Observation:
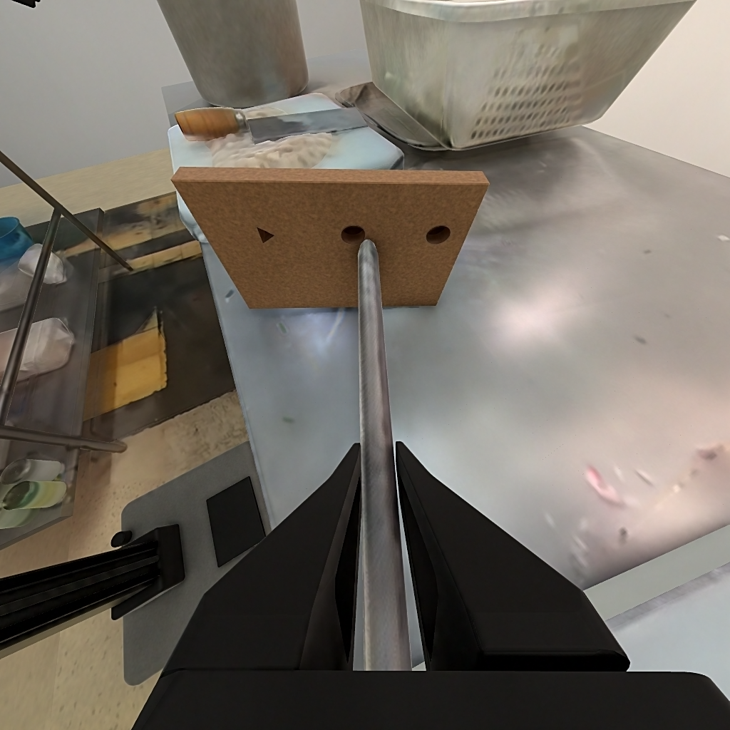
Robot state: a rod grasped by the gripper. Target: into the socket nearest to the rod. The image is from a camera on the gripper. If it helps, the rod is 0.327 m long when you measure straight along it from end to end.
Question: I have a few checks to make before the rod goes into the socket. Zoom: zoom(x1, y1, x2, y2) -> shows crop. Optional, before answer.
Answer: zoom(310, 190, 410, 290)
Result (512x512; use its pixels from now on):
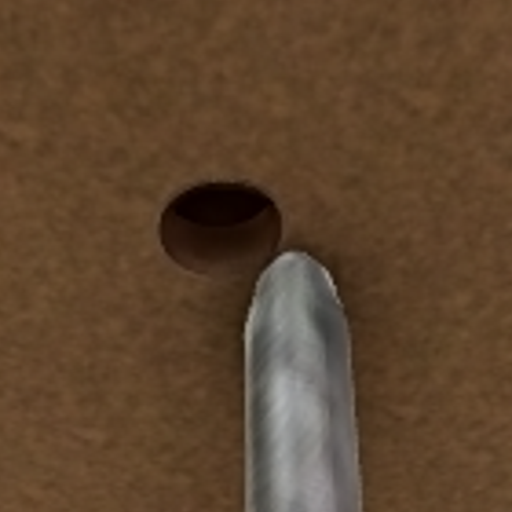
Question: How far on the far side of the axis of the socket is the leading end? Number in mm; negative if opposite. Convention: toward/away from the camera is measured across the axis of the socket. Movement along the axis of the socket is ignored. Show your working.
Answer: Leading end at [293, 264], socket at [220, 231]
Gap along the axis ≈ 1.8 mm
Pushed straight in, it lands at [292, 256]
Its miss has a component of 30.9 px further from the camera
Scale that way ≈ 6.73 px/mm
Offset = 30.9 / 6.73 = 4.6 mm
So: 4.6
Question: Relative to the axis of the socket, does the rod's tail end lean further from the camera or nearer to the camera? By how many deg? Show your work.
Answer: If it were straight, the rod would be seen about 33° from end-on
It's seen about 38° from end-on
Its tail end leans 38 - 33 = 5° further from the camera, so its leading end points nearer to the camera
So: Further, 5°
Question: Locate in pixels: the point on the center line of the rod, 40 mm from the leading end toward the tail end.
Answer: [304, 475]
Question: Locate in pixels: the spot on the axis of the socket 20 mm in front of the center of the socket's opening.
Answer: [224, 321]
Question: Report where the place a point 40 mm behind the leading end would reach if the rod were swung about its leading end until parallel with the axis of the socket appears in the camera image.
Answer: [310, 457]
